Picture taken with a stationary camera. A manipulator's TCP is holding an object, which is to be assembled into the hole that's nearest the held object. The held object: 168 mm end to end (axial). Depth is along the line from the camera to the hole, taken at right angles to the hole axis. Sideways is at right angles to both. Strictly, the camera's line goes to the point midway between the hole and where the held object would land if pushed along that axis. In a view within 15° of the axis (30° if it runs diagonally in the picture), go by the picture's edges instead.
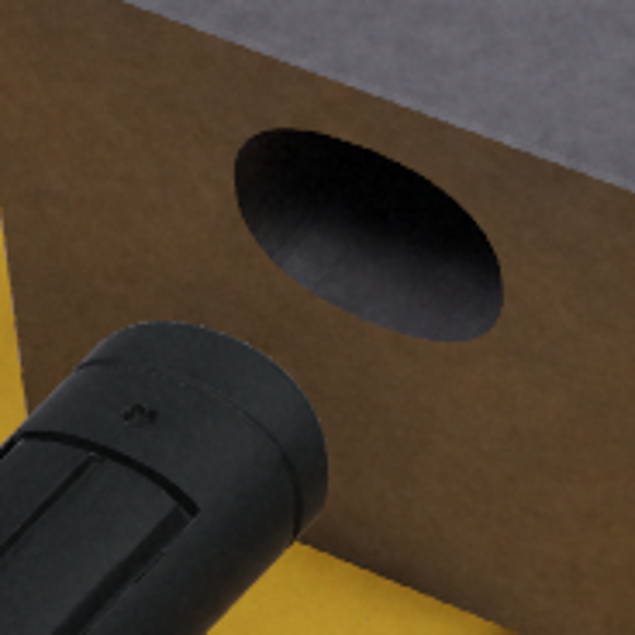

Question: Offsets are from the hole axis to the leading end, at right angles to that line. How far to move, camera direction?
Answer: 4.6 mm away from the camera.
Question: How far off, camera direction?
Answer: 4.6 mm too close to the camera.
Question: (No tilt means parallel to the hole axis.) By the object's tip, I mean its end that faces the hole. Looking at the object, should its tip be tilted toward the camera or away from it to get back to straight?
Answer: toward
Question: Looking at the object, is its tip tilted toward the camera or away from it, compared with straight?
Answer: away
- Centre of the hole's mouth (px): (367, 236)
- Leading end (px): (227, 410)
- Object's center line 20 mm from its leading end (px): (62, 580)
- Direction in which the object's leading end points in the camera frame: [0.54, -0.48, 0.69]
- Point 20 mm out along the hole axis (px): (212, 424)
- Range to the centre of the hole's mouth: 40.9 cm
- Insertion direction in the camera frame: [0.54, -0.60, 0.59]
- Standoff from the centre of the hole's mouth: 21.5 mm
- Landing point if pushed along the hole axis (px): (394, 206)
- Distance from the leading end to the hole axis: 4.6 mm
